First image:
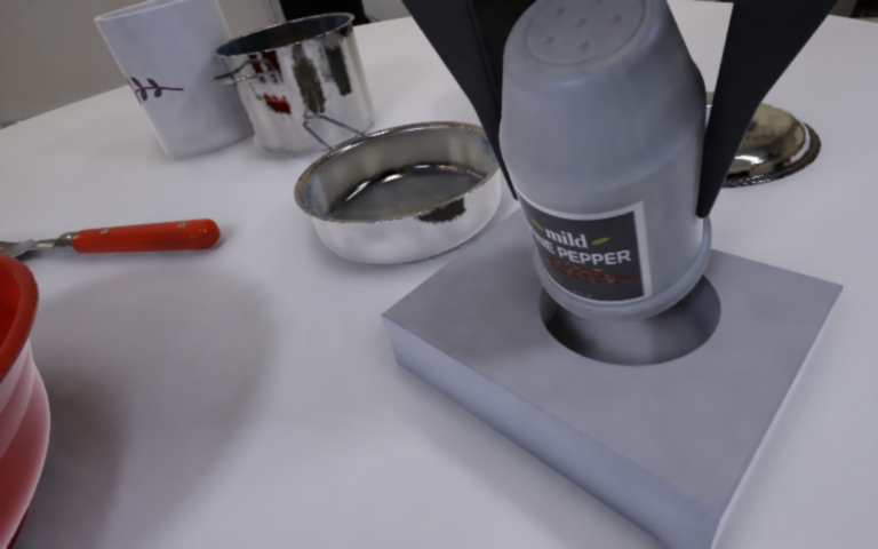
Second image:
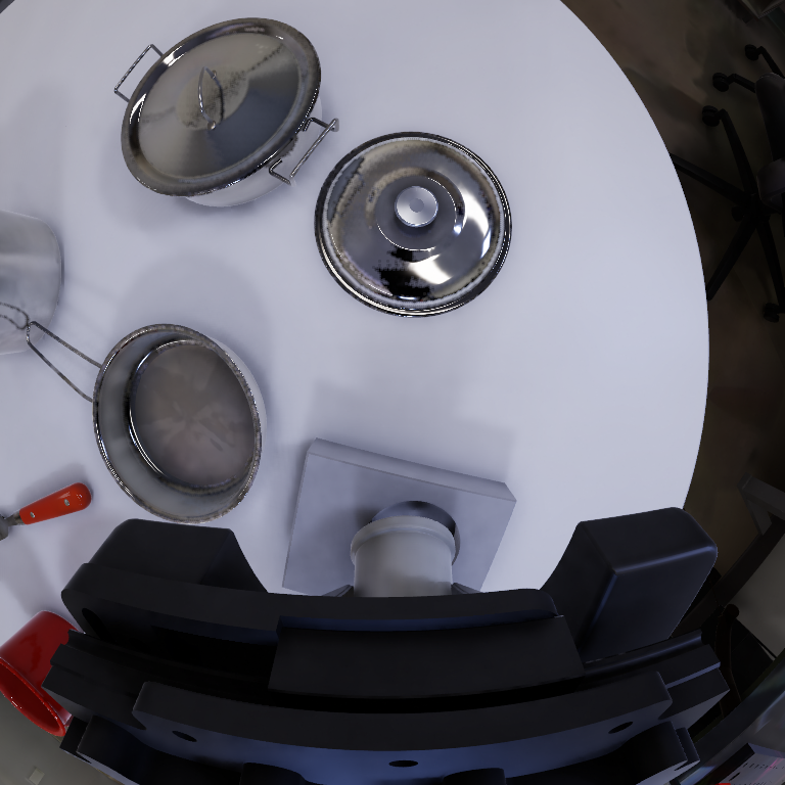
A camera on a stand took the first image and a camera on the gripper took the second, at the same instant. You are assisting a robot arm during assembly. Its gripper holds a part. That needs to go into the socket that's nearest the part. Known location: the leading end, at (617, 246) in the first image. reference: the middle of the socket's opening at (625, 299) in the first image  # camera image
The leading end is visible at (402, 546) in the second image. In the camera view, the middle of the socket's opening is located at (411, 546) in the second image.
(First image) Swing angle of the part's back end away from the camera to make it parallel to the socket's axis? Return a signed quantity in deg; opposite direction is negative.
+25

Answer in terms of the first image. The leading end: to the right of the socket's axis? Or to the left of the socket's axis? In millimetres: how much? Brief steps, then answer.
Leading end at (617, 246), socket at (625, 299)
Gap along the axis ≈ 12.4 mm
Pushed straight in, it lands at (616, 280)
Its miss has a component of 9.9 px to the left
Scale that way ≈ 3.73 px/mm
Offset = 9.9 / 3.73 = 2.7 mm
Answer: left, 2.7 mm

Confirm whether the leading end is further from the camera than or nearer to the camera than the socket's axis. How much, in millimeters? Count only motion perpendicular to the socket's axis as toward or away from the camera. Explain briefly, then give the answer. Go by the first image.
The first image: leading end at (617, 246), socket at (625, 299)
The second image: leading end at (402, 546), socket at (411, 546)
Let g be the gap along the axis, d the offset away from the first image's camera, and s the offset to the right in the first image
s ≈ -2.7 mm
In the first image it looks 14.7 mm out along the axis: 0.75 g + 0.66 d + 0.01 s = 14.7
In the second image it looks -0.3 mm out along the axis: 0.52 g - 0.85 d - 0.11 s = -0.3
Solving: g = 12.4 mm, d = 8.3 mm
Answer: further, 8.3 mm

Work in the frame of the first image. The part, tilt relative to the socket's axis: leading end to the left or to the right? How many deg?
right, 5°
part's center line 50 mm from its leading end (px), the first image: (599, 119)
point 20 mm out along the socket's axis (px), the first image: (628, 241)
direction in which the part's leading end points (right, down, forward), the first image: [0.37, 0.45, 0.82]
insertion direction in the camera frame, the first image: [0.18, 0.78, 0.60]
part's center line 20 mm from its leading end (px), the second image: (403, 586)
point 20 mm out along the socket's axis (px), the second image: (413, 570)
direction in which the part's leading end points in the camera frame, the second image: [-0.01, -0.57, 0.82]
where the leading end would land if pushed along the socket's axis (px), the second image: (402, 532)
